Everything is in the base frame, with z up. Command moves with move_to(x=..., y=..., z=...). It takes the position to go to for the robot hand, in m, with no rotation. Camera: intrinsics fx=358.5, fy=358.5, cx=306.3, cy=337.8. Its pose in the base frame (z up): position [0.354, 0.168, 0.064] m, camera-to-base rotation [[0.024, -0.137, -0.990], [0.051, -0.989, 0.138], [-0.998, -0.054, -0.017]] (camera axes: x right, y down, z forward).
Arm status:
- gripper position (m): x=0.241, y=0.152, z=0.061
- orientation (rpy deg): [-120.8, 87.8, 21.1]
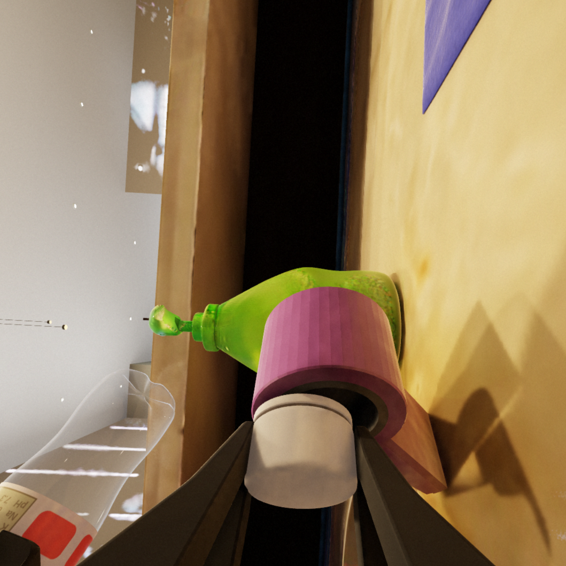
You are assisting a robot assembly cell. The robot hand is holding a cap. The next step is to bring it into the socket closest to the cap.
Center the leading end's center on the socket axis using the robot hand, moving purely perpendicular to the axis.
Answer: move_to(x=0.240, y=0.151, z=0.053)
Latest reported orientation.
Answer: [-120.8, 87.8, 21.1]
